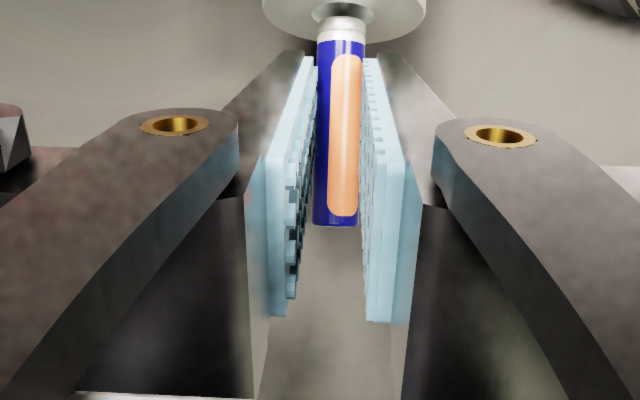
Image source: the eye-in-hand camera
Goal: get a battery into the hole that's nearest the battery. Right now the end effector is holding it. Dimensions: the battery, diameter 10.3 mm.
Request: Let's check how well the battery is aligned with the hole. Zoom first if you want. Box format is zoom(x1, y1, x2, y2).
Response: zoom(170, 0, 430, 260)
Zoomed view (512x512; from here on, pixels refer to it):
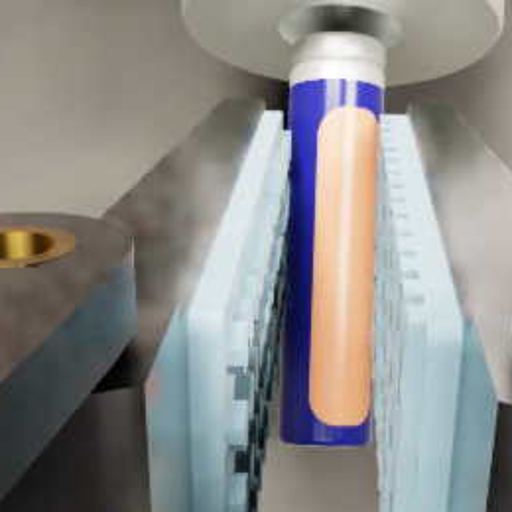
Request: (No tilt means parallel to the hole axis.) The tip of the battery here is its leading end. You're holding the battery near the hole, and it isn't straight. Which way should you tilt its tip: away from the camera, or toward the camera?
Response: away
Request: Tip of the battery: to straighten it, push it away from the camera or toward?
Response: Away
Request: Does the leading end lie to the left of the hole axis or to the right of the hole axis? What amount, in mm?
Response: 0.2 mm left
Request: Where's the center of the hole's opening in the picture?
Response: (340, 31)
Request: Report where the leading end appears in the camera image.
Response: (338, 36)
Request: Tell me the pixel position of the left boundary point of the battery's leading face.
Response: (292, 34)
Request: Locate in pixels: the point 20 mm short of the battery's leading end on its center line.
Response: (332, 220)
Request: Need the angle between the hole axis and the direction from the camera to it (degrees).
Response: 67
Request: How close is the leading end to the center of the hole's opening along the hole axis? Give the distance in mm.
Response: 0.5 mm
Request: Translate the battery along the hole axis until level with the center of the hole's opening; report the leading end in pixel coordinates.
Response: (338, 31)
